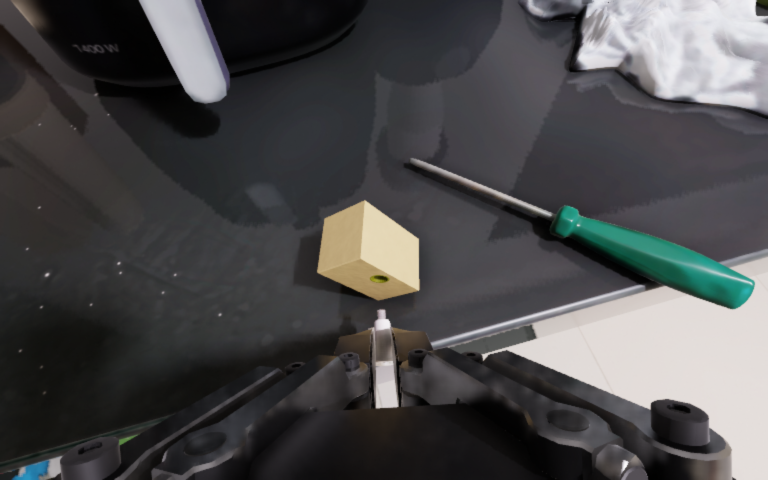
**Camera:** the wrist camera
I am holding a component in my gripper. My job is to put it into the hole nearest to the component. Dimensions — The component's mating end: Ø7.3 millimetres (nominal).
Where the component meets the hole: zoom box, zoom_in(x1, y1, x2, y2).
zoom_in(300, 260, 440, 400)
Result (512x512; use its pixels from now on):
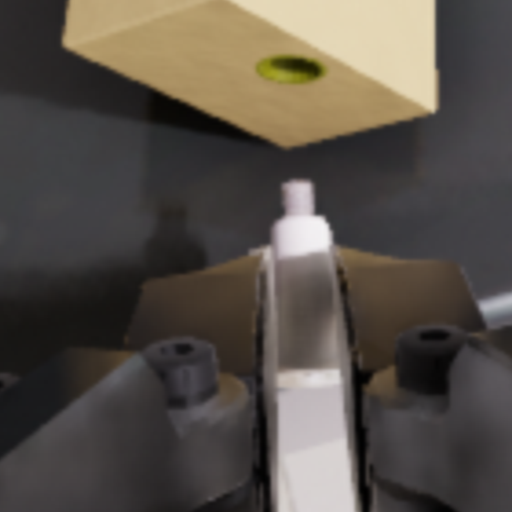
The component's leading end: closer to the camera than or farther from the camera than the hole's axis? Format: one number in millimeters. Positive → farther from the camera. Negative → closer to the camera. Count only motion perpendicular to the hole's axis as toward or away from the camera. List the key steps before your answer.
Leading end at (297, 183), hole at (290, 69)
Gap along the axis ≈ 16.3 mm
Pushed straight in, it lands at (302, 62)
Its miss has a component of 7.7 px closer to the camera
Scale that way ≈ 3.01 px/mm
Offset = 7.7 / 3.01 = 2.6 mm
Final answer: -2.6
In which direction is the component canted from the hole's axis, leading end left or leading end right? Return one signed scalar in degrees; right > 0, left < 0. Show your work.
Leading end at (297, 183)
20 mm back along its center line: (306, 348)
If it were straight, that would be at (290, 348)
The difference has a component of 15.8 px right
At about 8.56 px/mm, that's 15.8 / 8.56 = 1.8 mm
Its back end leans asin(1.8 / 20) = 5° that way, so its leading end points left
Final answer: -5
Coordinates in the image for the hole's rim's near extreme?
(291, 57)
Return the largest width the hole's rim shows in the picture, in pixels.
61 px
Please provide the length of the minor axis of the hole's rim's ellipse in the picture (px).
24 px
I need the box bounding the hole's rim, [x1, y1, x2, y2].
[260, 57, 321, 81]
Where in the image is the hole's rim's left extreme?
(260, 68)
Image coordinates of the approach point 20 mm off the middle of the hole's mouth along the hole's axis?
(284, 218)
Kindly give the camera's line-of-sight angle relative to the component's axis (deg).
72°
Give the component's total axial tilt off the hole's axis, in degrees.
5°
